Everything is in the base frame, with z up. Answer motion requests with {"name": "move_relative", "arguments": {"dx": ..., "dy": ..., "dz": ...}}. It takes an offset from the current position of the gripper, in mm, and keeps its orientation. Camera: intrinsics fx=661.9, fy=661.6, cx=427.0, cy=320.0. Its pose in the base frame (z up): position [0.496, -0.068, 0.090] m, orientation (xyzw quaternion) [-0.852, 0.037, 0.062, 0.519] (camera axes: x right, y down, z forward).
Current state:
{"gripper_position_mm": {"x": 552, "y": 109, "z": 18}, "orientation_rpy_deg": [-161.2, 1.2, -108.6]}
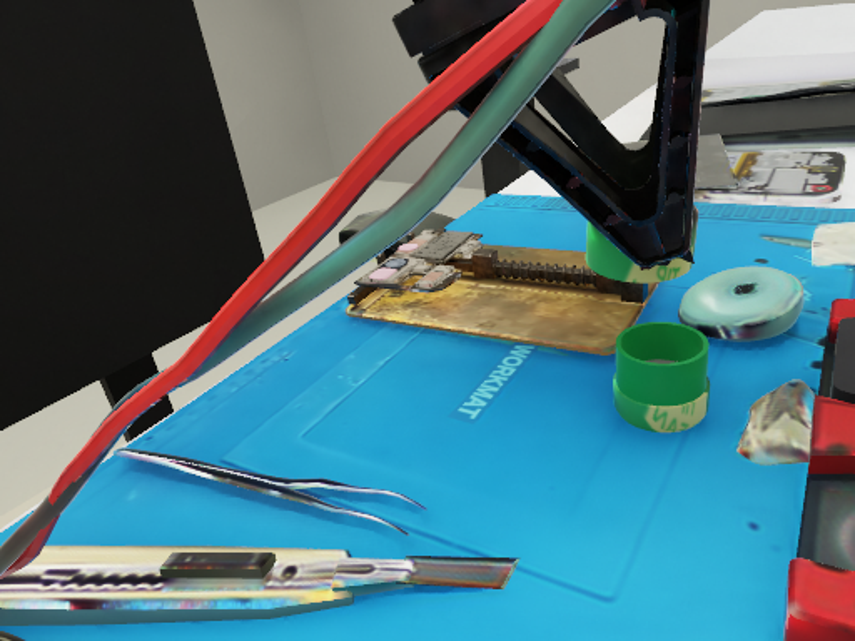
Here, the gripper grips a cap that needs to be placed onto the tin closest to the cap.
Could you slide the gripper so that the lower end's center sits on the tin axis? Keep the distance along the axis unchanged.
{"name": "move_relative", "arguments": {"dx": 5, "dy": -8, "dz": 0}}
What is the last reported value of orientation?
[-161.2, 1.2, -108.6]
